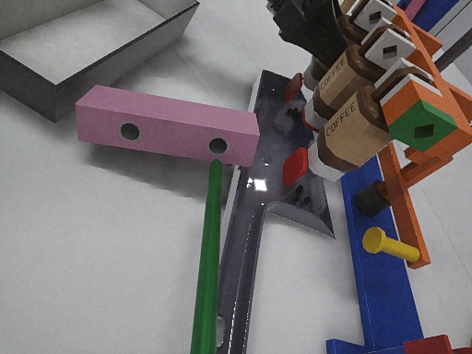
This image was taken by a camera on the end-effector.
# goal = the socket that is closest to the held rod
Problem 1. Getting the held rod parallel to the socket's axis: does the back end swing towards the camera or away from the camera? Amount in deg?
away, 1°
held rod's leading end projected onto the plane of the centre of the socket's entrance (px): (217, 149)
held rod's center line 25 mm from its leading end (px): (215, 179)
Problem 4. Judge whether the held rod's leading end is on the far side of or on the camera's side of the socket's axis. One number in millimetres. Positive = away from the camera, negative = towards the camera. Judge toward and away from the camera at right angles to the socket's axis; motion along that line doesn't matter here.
3.0
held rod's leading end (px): (216, 160)
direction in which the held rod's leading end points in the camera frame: [-0.02, -0.55, 0.84]
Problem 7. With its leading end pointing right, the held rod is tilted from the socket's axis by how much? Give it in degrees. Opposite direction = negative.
1
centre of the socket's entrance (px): (218, 146)
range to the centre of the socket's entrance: 23.5 cm
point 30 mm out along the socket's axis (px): (217, 167)
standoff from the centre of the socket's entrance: 16.0 mm
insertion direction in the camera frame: [-0.03, -0.56, 0.83]
